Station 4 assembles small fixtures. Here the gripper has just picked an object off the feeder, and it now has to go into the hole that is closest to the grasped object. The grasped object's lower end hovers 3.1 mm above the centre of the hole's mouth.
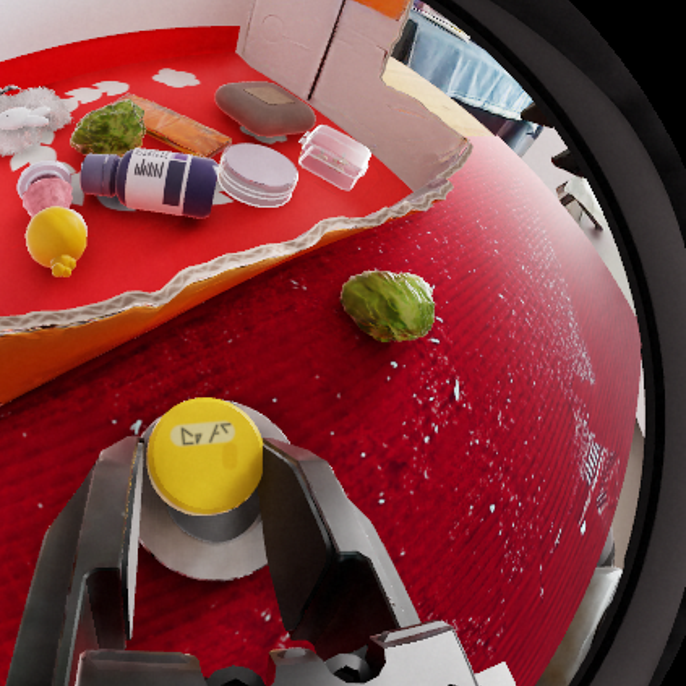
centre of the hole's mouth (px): (218, 487)
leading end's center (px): (202, 460)
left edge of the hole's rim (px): (162, 487)
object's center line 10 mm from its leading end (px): (206, 455)
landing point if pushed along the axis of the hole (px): (200, 462)

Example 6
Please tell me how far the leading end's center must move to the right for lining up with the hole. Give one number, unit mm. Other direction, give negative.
5.2

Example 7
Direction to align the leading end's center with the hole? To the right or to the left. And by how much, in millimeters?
right, 5.2 mm

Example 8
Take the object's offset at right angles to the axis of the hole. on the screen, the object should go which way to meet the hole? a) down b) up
a

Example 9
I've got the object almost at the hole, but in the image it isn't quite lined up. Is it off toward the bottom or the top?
top

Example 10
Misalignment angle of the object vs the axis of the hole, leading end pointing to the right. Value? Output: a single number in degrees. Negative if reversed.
3
